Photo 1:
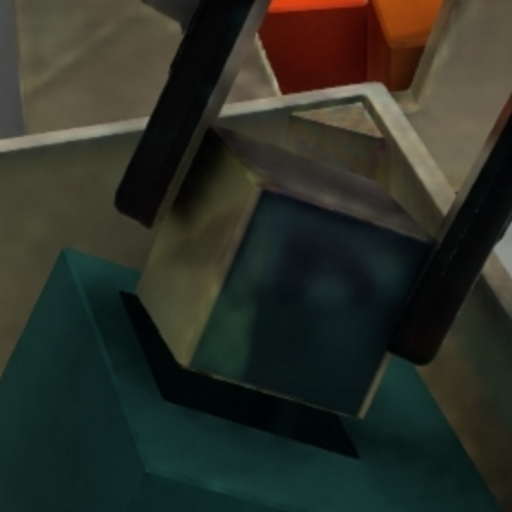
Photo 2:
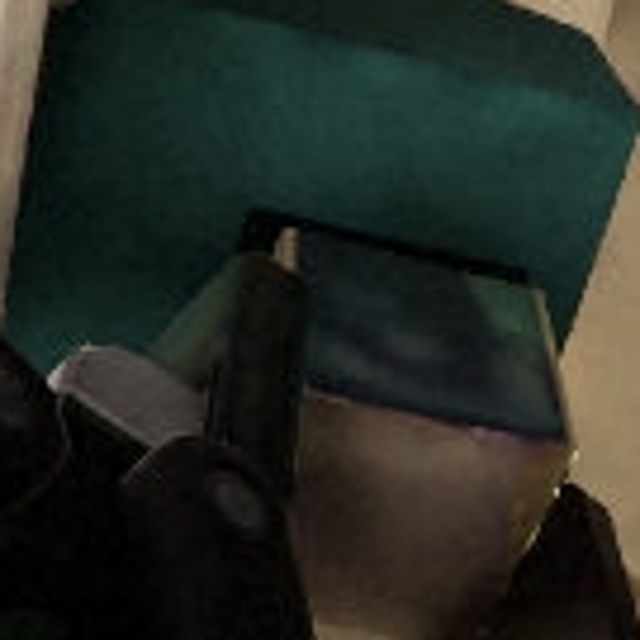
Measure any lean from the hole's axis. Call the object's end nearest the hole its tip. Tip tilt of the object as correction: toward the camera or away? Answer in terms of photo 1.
As correction, the tip should be tilted 6° away from the camera.
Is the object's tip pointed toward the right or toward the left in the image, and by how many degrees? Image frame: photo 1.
Toward the right, 5°
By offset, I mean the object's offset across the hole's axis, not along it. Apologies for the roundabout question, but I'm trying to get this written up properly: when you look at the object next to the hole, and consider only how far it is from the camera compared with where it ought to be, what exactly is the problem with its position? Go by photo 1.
It's too close to the camera
